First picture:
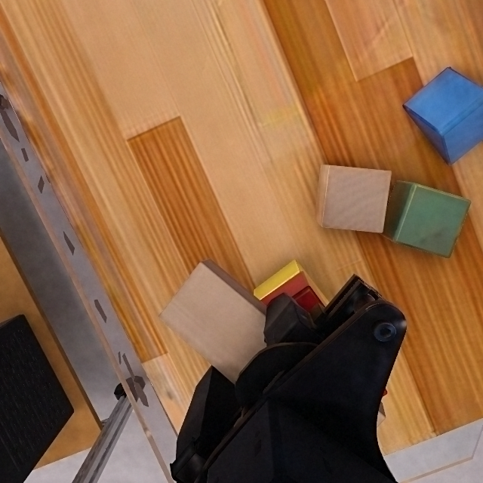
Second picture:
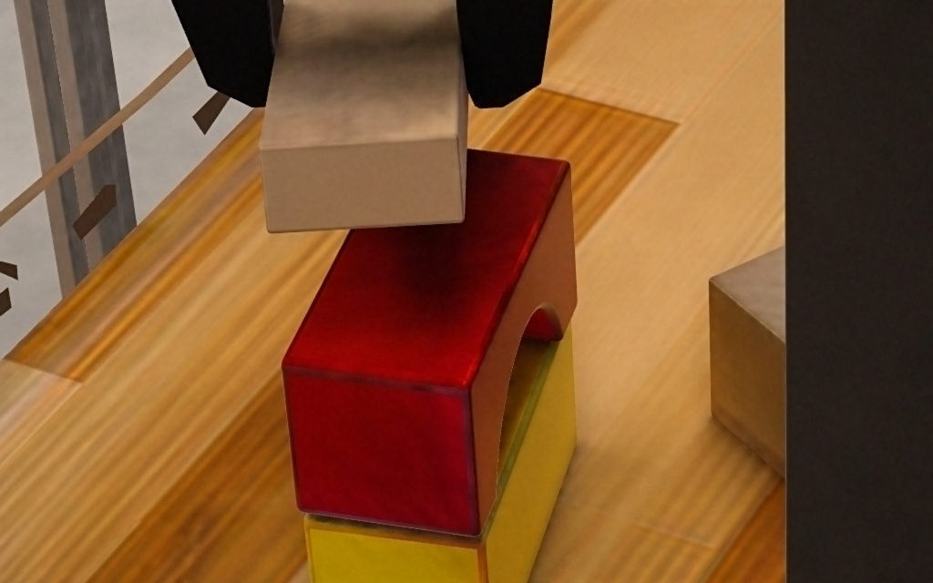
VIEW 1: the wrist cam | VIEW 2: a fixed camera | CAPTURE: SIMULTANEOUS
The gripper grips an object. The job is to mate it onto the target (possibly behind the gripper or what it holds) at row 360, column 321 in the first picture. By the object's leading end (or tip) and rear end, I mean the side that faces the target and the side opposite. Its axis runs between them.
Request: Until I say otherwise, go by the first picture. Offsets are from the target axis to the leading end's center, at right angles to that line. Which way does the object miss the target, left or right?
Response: left
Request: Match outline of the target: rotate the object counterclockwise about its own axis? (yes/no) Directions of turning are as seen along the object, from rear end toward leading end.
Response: No
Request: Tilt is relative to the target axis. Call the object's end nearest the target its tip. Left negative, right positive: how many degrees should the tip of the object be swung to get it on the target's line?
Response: -8°
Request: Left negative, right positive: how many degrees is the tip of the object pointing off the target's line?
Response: 8°
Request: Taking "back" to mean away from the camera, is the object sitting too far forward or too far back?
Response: too far forward
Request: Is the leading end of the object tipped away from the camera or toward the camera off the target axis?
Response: Away
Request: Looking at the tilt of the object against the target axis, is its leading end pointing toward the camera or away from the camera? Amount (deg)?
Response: Away, 9°
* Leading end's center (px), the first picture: [271, 354]
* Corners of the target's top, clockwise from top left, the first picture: [252, 324], [310, 285], [389, 394], [332, 431]
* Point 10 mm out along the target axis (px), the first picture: [325, 370]
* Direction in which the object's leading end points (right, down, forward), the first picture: [0.20, -0.05, 0.98]
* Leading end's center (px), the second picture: [377, 115]
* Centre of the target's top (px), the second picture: [430, 255]
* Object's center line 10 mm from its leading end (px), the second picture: [372, 56]
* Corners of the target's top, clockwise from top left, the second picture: [395, 135], [573, 156], [468, 388], [275, 362]
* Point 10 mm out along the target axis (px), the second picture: [425, 203]
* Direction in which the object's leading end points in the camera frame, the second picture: [0.07, 0.91, 0.42]
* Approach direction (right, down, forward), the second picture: [0.06, 0.80, 0.60]
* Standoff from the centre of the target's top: 11.7 mm
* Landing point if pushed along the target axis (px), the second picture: [382, 176]
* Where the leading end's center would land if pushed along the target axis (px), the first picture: [270, 343]
